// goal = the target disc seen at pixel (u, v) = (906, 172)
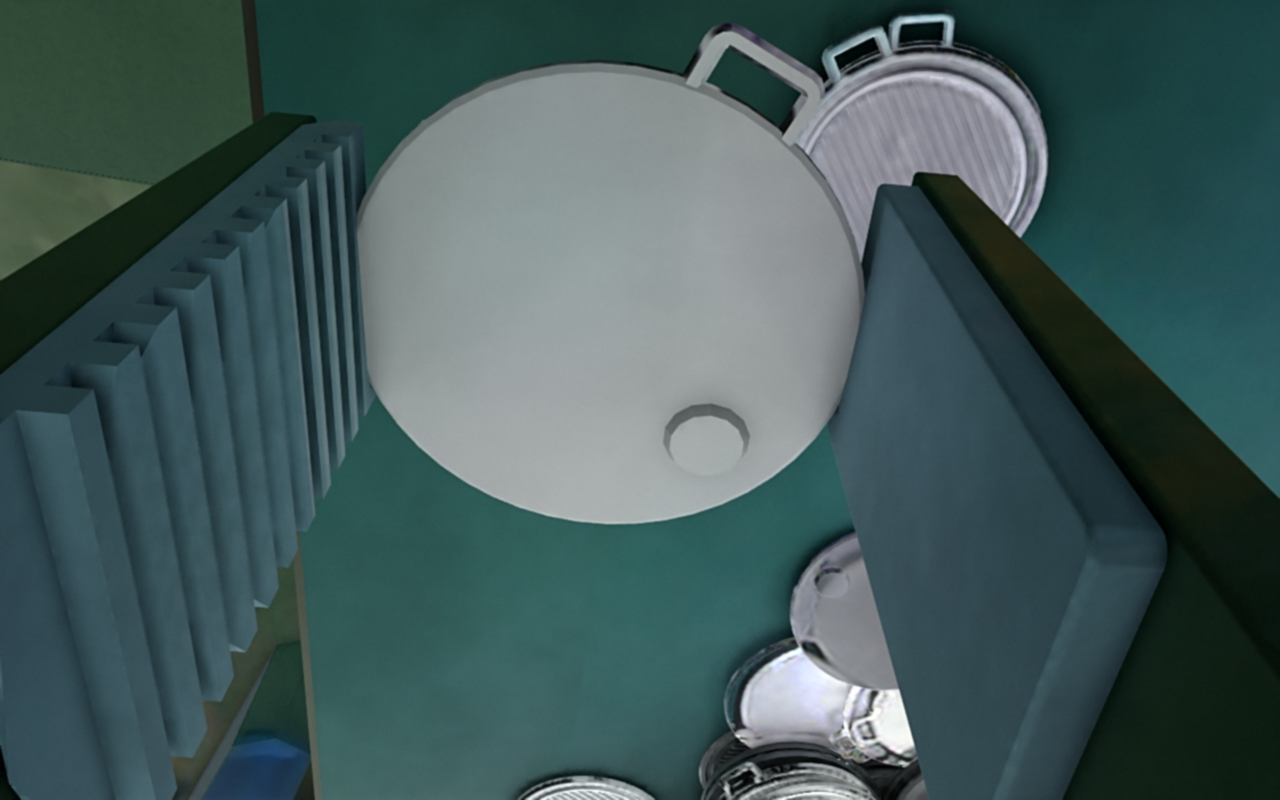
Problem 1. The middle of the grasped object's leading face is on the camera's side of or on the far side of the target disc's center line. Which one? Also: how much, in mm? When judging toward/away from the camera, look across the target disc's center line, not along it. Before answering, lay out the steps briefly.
Leading end at (617, 297), target disc at (906, 172)
Gap along the axis ≈ 78.8 mm
Pushed straight on, it lands at (647, 43)
Its miss has a component of 198.5 px towards the camera
Scale that way ≈ 6.44 px/mm
Offset = 198.5 / 6.44 = 30.8 mm
Answer: 30.8 mm to the camera's side
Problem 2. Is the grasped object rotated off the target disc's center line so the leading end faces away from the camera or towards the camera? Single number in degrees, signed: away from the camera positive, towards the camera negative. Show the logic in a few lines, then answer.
If it were straight, the grasped object would be seen about 28° from end-on
It's seen about 28° from end-on
Its tail end leans 28 - 28 = 0°
Answer: 0
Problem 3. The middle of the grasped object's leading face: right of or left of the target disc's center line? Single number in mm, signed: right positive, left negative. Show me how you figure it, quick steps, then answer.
Leading end at (617, 297), target disc at (906, 172)
Gap along the axis ≈ 78.8 mm
Pushed straight on, it lands at (647, 43)
Its miss has a component of 220.5 px left
Scale that way ≈ 6.75 px/mm
Offset = 220.5 / 6.75 = 32.7 mm
Answer: -32.7
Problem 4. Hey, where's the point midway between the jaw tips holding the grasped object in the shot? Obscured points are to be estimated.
(606, 289)
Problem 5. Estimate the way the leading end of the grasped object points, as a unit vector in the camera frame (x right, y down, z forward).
[0.05, -0.55, 0.83]
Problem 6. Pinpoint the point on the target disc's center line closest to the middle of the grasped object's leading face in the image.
(1065, 491)
